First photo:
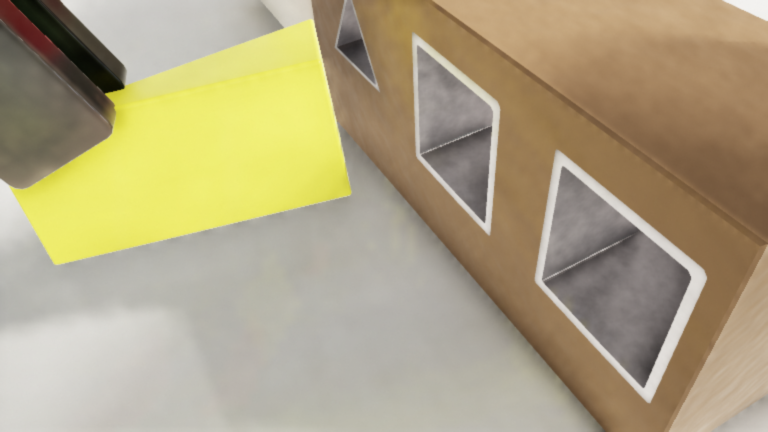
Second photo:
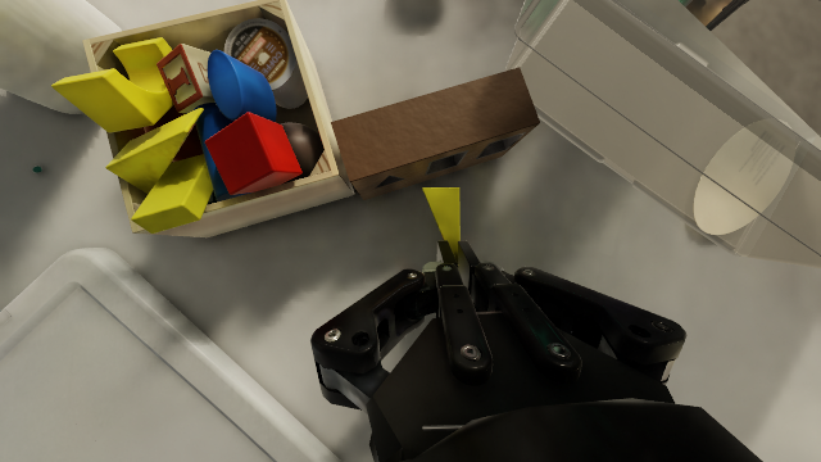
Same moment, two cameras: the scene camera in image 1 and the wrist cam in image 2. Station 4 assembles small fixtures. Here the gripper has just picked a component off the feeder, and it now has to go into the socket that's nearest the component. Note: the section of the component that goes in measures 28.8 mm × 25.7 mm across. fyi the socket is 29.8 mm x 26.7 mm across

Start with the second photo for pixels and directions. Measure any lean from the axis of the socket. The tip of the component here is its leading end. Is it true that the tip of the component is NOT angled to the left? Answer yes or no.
yes
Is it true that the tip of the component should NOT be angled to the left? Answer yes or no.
no
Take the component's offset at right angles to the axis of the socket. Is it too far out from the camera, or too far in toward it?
Too far in toward the camera, 11.5 mm.
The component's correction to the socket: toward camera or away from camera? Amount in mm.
Away from camera, 11.5 mm.
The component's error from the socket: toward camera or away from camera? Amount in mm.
Toward camera, 11.5 mm.
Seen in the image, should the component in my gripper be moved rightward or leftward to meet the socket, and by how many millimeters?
Rightward, 9.4 mm
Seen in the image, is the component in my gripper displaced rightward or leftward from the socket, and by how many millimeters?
Leftward, 9.4 mm
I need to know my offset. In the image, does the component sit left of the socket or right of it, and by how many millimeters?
Left of it, 9.4 mm
